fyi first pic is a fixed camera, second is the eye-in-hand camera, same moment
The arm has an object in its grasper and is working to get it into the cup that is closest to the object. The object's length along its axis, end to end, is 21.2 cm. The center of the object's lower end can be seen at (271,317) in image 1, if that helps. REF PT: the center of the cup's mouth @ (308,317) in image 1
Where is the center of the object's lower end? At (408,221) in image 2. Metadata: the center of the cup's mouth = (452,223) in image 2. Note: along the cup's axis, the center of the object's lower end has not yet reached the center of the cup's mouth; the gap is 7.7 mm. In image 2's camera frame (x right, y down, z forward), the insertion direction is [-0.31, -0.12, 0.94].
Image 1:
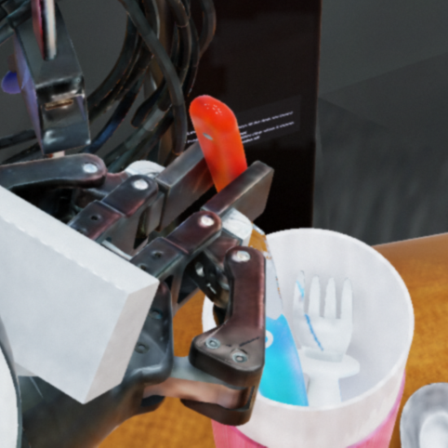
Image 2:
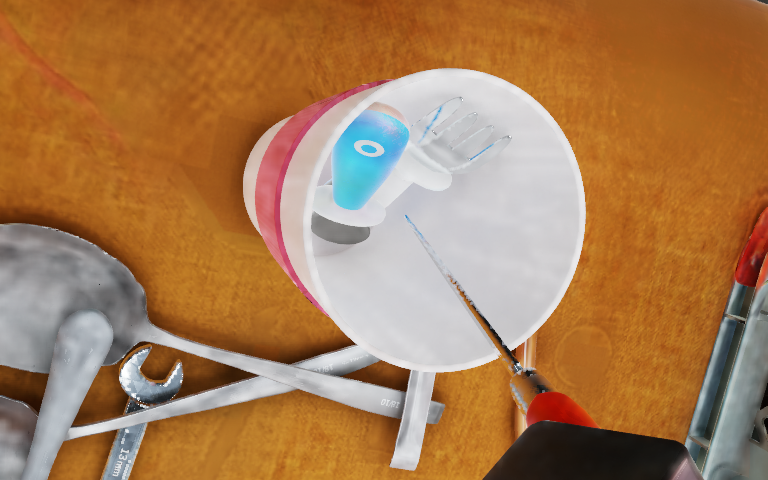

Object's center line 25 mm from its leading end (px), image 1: (264,296)
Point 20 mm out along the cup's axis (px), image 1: (309,292)
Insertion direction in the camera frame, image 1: [-0.01, 0.59, 0.81]
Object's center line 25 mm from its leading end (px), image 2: (425,244)
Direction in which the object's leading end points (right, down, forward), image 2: [-0.14, -0.25, 0.96]
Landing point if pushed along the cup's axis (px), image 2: (399,218)
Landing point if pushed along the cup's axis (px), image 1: (271,327)
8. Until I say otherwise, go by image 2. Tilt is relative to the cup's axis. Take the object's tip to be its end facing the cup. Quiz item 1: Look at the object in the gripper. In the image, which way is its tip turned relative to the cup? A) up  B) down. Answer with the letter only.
A
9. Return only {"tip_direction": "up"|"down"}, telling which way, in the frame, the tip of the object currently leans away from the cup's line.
{"tip_direction": "up"}
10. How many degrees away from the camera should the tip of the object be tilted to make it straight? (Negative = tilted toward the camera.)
-8°
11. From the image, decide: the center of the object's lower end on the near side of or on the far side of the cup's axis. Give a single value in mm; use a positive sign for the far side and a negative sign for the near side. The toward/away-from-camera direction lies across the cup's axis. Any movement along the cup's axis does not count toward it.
-16.2
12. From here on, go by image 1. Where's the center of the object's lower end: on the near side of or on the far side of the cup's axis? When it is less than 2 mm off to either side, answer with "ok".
Near side
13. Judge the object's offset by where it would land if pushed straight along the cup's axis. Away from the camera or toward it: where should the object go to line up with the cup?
Away from it
